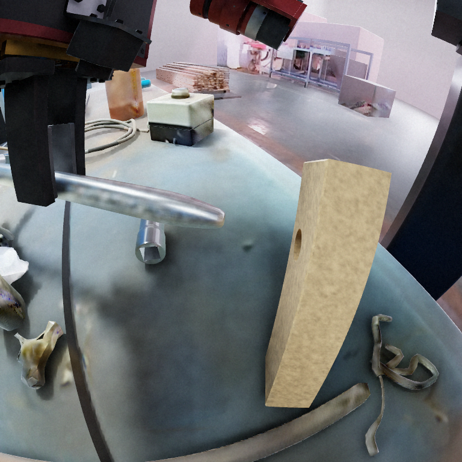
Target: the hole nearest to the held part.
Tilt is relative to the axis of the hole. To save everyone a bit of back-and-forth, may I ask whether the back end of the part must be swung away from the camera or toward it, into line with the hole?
Away

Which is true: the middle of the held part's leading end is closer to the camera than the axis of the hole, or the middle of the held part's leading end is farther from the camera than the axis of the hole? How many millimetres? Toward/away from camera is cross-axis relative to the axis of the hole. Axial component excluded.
farther, 6 mm

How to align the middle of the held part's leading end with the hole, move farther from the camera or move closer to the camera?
closer

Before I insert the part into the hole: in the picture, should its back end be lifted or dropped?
Dropped

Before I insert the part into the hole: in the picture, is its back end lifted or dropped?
Lifted
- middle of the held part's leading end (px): (224, 220)
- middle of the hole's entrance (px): (297, 245)
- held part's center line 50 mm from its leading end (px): (119, 197)
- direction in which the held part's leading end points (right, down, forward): [0.97, 0.22, -0.04]
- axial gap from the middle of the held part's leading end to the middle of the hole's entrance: 30 mm
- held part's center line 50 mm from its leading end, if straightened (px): (119, 207)
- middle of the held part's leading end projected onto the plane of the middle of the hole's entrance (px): (296, 229)
